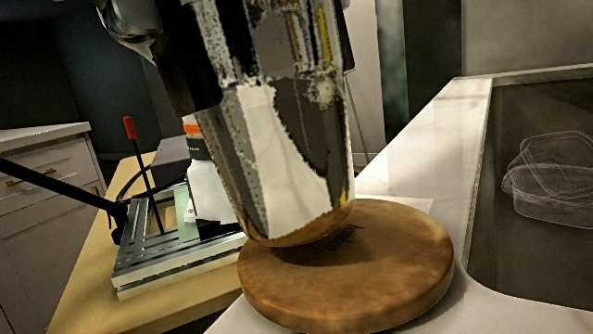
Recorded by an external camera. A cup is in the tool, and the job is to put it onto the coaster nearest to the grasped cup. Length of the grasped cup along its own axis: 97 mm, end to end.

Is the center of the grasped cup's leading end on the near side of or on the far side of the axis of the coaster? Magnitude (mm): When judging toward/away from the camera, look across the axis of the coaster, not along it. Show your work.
Leading end at [301, 222], coaster at [339, 239]
Gap along the axis ≈ 8.3 mm
Pushed straight on, it lands at [303, 237]
Its miss has a component of 6.9 px to the far side
Scale that way ≈ 1.06 px/mm
Offset = 6.9 / 1.06 = 6.5 mm
Answer: 6.5 mm to the far side
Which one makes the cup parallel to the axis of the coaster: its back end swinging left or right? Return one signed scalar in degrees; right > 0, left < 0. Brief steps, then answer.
Leading end at [301, 222]
50 mm back along its center line: [274, 122]
If it were straight, that would be at [283, 120]
The difference has a component of 10.1 px left
At about 2.26 px/mm, that's 10.1 / 2.26 = 4.5 mm
Its back end leans asin(4.5 / 50) = 5° that way, so its leading end points right
Answer: 5
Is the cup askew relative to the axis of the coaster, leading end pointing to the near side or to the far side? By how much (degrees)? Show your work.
If it were straight, the cup would be seen about 63° from end-on
It's seen about 65° from end-on
Its back end leans 65 - 63 = 2° to the far side, so its leading end points to the near side
Answer: 2 deg to the near side
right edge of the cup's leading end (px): [348, 211]
